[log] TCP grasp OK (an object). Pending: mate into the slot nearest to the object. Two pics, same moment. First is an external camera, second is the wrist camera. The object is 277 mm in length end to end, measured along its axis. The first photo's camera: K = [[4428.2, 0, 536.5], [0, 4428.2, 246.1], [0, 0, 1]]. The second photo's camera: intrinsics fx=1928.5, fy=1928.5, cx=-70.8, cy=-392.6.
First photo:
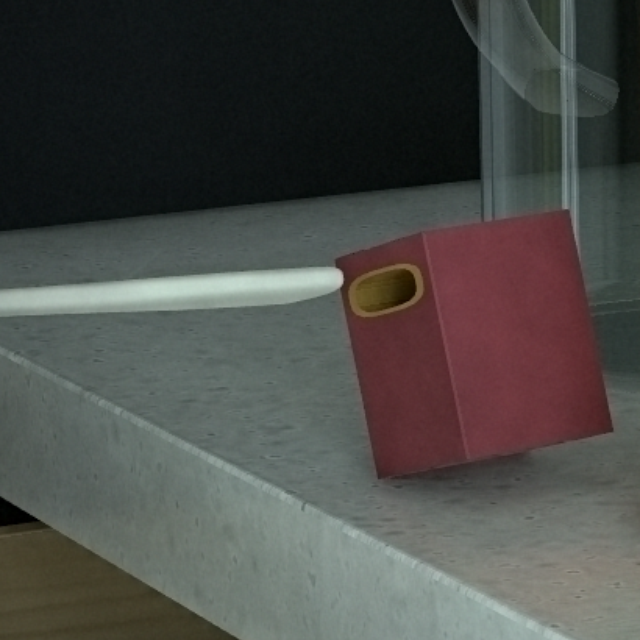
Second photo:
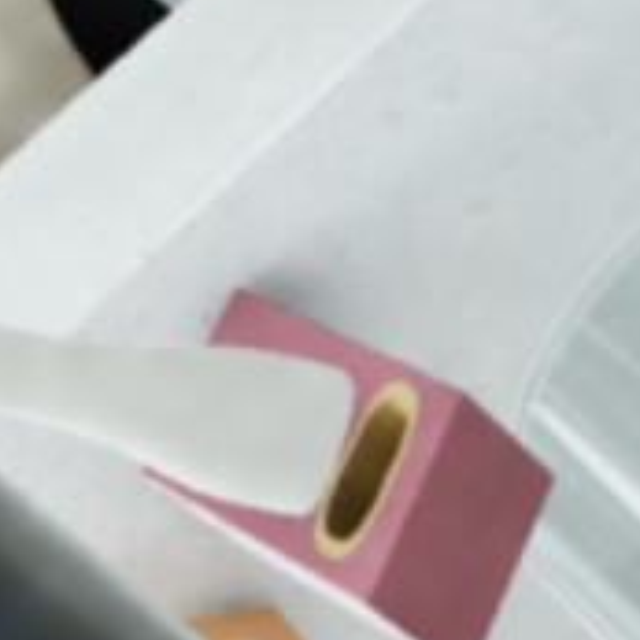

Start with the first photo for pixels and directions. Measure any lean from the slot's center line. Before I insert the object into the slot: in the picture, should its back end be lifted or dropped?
Dropped

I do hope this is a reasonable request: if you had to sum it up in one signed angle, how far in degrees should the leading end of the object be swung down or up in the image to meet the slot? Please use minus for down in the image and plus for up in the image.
+3.8°

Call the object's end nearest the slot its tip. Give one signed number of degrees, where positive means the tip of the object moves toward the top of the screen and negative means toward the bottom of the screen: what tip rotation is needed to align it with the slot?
3.8

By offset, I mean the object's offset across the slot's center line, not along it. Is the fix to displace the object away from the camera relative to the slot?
Yes

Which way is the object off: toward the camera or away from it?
Toward the camera, 1.1 mm.

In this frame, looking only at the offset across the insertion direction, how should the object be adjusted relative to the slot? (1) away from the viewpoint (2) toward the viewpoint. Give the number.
1

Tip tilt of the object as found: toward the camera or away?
As found, the tip is tilted 14.1° away from the camera.

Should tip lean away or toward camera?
toward

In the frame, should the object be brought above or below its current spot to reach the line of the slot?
Below

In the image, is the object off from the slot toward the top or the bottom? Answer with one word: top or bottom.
top

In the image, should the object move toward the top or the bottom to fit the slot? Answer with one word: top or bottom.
bottom
